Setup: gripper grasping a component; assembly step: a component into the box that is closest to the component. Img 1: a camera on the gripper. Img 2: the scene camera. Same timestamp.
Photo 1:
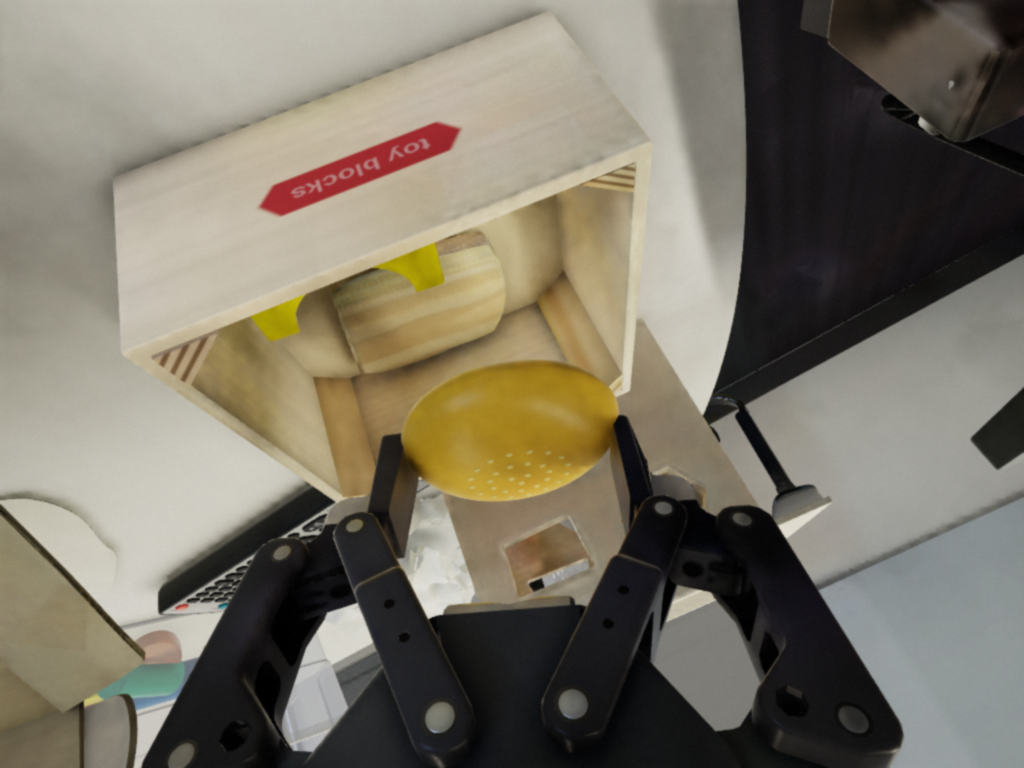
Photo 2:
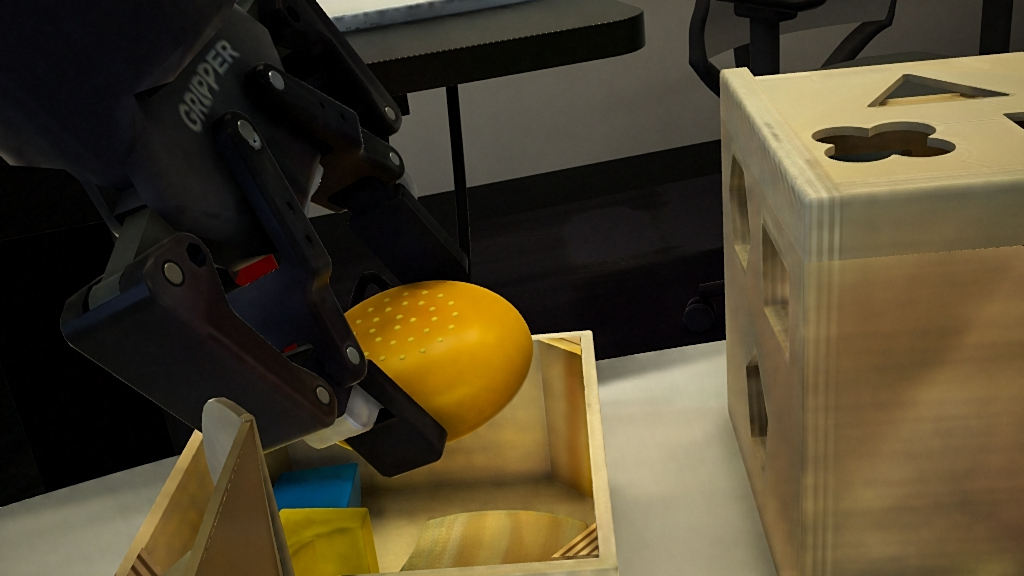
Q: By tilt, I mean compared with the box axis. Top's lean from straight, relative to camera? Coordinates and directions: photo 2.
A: 10° toward the camera.
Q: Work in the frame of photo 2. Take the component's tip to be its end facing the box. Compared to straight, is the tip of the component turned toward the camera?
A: No
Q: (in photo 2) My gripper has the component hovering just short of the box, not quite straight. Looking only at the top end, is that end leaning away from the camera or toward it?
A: Toward the camera.
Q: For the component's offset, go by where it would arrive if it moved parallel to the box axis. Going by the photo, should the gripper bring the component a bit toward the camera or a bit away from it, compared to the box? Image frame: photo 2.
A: A bit toward the camera, 8.2 mm.
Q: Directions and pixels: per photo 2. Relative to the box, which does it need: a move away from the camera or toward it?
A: toward
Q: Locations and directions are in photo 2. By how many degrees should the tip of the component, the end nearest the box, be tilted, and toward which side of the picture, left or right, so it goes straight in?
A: 8° to the left
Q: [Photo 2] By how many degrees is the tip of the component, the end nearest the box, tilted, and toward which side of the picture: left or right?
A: 8° to the right
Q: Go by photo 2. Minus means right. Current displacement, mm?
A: -13.5 mm
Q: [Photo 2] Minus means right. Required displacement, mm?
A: 13.5 mm
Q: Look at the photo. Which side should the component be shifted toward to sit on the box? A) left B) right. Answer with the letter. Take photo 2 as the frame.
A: A
